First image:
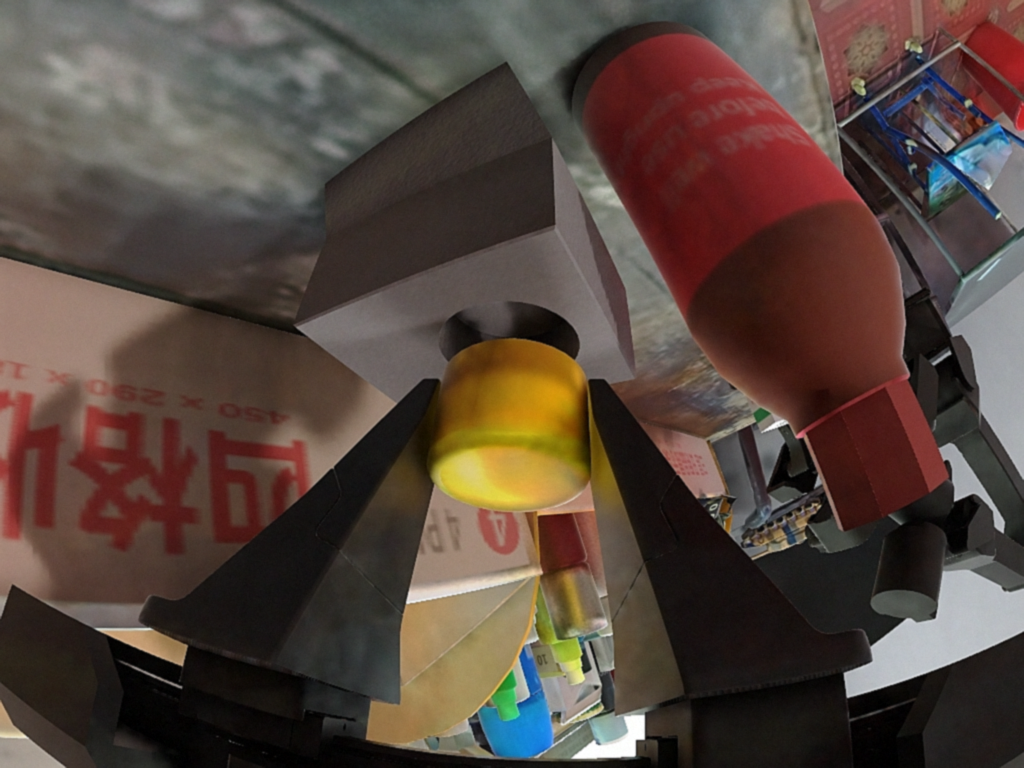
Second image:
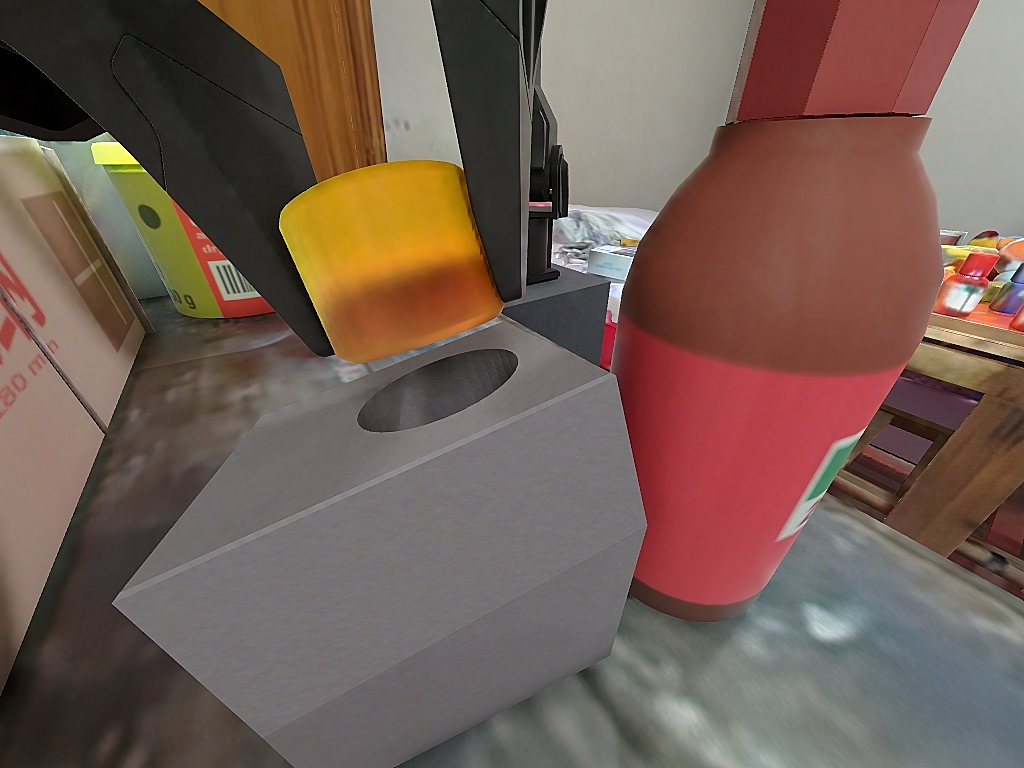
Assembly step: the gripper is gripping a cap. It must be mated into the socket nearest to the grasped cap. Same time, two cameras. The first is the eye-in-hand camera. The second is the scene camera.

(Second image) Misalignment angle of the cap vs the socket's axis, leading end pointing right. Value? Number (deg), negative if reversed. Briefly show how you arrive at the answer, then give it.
Leading end at (428, 336)
20 mm back along its center line: (390, 233)
If it were straight, that would be at (385, 233)
The difference has a component of 4.4 px right
At about 5.59 px/mm, that's 4.4 / 5.59 = 0.8 mm
Its back end leans asin(0.8 / 20) = 2° that way, so its leading end points left
Final answer: -2
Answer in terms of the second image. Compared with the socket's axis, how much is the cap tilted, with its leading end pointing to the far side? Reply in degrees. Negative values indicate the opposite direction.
-7
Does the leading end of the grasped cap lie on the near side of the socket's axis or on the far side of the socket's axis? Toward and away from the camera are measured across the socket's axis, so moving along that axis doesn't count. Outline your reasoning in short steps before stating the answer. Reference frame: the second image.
The second image: leading end at (428, 336), socket at (438, 383)
The first image: leading end at (514, 382), socket at (508, 347)
Let g be the gap along the axis, d the offset away from the second image's camera, and s the offset to the right in the second image
s ≈ 1.8 mm
In the second image it looks 9.4 mm out along the axis: 0.95 g + 0.32 d = 9.4
In the first image it looks 8.2 mm out along the axis: 0.82 g - 0.51 d - 0.27 s = 8.2
Solving: g = 10.1 mm, d = -0.7 mm
Final answer: near side
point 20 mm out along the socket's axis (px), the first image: (504, 419)
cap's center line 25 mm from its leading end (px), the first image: (508, 477)
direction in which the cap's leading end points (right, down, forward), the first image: [0.06, -0.78, 0.62]
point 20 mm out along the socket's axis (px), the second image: (399, 291)
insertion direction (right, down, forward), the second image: [0.29, 0.87, 0.39]
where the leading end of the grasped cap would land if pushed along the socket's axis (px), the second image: (447, 381)
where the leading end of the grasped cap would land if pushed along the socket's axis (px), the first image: (516, 347)
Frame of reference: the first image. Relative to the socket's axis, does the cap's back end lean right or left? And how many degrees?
left, 1°
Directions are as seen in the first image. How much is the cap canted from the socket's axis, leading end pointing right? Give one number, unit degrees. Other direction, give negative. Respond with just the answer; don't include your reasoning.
1
